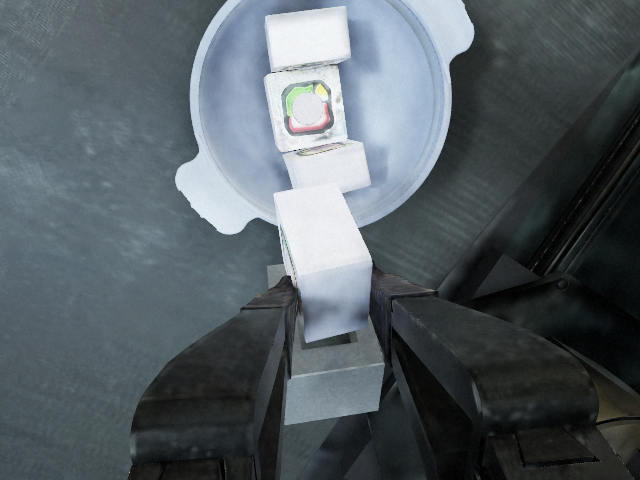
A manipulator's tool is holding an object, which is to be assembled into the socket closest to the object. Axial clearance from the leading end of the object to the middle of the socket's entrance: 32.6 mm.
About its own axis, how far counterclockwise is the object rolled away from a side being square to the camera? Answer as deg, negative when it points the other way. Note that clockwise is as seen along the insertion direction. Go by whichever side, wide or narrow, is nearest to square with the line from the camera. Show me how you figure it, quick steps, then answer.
Across its leading end, its midline runs from [294, 300] to [350, 286]
Square to the camera, that would run from [293, 295] to [352, 291]
So it's rolled about 13° counterclockwise
So: 13

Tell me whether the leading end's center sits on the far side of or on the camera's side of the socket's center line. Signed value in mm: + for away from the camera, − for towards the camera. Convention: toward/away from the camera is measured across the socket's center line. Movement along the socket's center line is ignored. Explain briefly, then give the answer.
Leading end at [322, 293], socket at [322, 307]
Gap along the axis ≈ 32.6 mm
Pushed straight in, it lands at [324, 343]
Its miss has a component of 35.7 px towards the camera
Scale that way ≈ 1.89 px/mm
Offset = 35.7 / 1.89 = 18.9 mm
So: -18.9

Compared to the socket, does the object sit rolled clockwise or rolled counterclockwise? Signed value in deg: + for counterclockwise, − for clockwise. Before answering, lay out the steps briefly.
Across its leading end, its midline runs from [294, 300] to [350, 286]
Matched to the socket, that would run from [293, 297] to [351, 289]
So it's rolled about 6° counterclockwise
So: 6

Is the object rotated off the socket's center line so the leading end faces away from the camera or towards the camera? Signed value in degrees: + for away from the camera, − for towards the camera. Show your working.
If it were straight, the object would be seen about 40° from end-on
It's seen about 36° from end-on
Its tail end leans 40 - 36 = 4° towards the camera, so its leading end points away from the camera
So: 4

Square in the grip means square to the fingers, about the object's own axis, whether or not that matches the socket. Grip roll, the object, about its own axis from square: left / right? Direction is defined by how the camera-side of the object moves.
right
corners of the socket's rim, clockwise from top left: [290, 277], [341, 270], [359, 341], [300, 350]
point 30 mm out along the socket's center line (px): [321, 261]
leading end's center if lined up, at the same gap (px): [321, 257]
